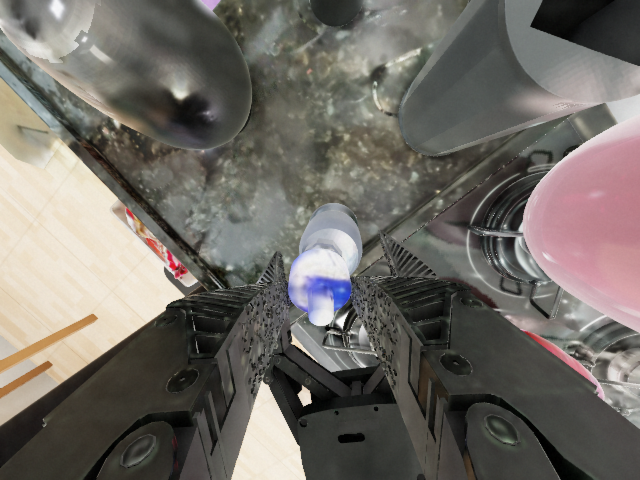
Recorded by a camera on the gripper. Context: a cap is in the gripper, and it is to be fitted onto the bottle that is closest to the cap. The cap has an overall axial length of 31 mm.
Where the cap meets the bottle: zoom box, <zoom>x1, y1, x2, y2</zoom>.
<zoom>240, 200, 380, 340</zoom>
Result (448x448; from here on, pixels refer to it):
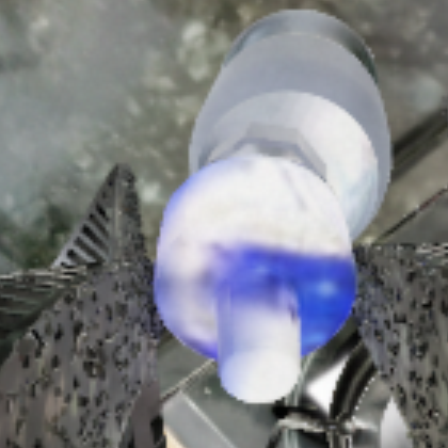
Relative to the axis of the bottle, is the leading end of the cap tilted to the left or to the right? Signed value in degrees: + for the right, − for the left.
-9
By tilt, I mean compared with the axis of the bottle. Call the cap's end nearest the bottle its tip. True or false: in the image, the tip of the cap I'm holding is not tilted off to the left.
False
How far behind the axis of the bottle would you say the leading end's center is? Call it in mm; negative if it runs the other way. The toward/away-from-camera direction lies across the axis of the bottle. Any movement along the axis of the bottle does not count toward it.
0.3
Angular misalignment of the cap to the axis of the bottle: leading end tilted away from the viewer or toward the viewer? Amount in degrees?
toward, 11 degrees
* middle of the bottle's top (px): (263, 199)
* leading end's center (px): (253, 234)
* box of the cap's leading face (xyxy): [160, 153, 344, 307]
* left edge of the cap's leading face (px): (161, 221)
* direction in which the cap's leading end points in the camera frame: [-0.03, -0.43, 0.90]
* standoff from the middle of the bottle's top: 17.4 mm
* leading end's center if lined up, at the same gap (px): (255, 233)
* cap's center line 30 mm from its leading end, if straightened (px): (233, 324)
